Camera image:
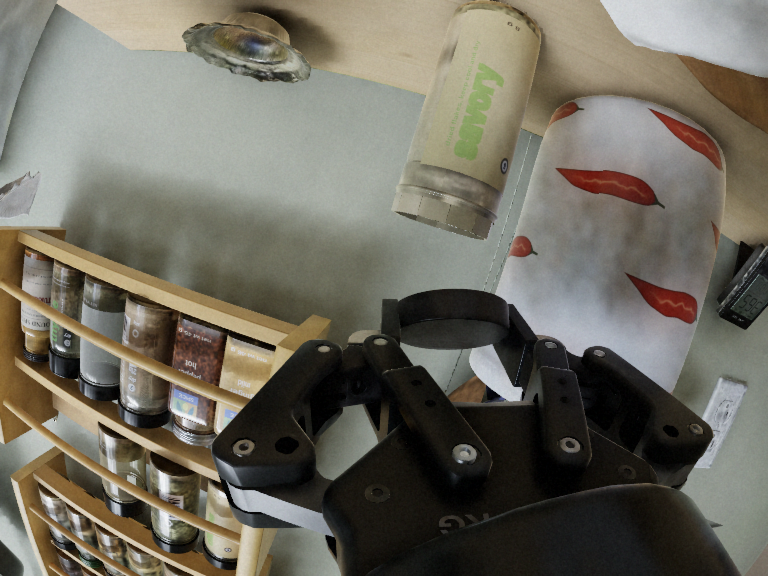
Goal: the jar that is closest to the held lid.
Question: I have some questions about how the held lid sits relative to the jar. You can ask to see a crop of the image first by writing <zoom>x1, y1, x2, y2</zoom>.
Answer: <zoom>300, 130, 610, 440</zoom>
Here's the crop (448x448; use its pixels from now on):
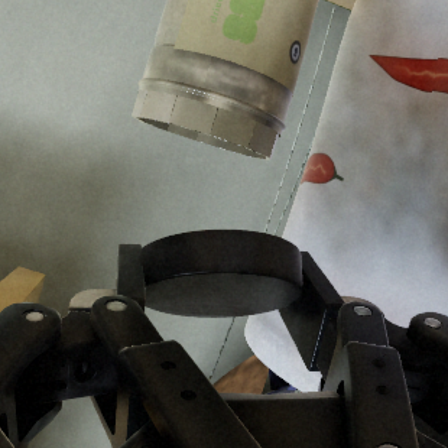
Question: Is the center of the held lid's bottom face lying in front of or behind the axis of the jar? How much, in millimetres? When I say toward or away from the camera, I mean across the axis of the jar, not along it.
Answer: Unclear from this view: probably between 16 mm in front and 7 mm behind. I'd look again from closer, or from another side.
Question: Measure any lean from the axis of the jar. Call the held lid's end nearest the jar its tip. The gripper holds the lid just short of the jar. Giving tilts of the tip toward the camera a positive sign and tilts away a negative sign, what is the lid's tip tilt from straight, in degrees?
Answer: -29°
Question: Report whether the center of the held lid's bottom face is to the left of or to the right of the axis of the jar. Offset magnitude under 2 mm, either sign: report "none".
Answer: Right
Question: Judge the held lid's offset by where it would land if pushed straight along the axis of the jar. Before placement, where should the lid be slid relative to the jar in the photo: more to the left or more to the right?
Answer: It should be slid more to the left.
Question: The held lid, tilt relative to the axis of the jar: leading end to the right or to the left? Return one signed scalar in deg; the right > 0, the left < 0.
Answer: -17
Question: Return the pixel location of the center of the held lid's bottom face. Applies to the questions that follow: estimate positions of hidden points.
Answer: (218, 261)
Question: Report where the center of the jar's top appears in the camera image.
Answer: (201, 138)
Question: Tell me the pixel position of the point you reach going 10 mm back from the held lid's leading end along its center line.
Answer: (218, 292)
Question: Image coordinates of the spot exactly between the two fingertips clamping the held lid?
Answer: (210, 272)
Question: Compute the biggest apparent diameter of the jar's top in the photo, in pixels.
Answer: 145
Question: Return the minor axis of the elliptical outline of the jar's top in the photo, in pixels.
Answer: 10
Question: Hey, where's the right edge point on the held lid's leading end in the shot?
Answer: (297, 263)
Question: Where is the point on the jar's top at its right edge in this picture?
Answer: (271, 160)
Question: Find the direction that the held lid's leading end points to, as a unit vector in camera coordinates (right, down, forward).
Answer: [0.04, -0.92, 0.39]
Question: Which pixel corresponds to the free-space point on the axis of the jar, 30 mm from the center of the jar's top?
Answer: (172, 233)
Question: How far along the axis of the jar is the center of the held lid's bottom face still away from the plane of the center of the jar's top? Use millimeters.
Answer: 34 mm
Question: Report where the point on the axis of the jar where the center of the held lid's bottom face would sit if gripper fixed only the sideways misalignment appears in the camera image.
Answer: (168, 244)
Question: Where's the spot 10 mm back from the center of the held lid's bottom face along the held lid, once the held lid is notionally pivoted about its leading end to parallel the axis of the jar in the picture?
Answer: (207, 291)
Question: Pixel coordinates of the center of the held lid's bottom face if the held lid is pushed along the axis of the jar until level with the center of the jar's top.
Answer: (252, 154)
